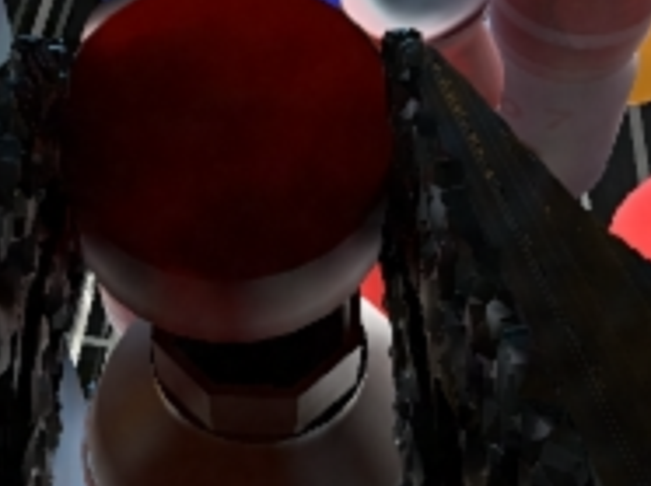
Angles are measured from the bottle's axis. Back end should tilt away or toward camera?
away

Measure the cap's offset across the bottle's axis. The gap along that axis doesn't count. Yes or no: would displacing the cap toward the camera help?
No

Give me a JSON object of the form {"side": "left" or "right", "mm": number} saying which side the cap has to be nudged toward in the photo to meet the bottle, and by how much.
{"side": "right", "mm": 2.2}
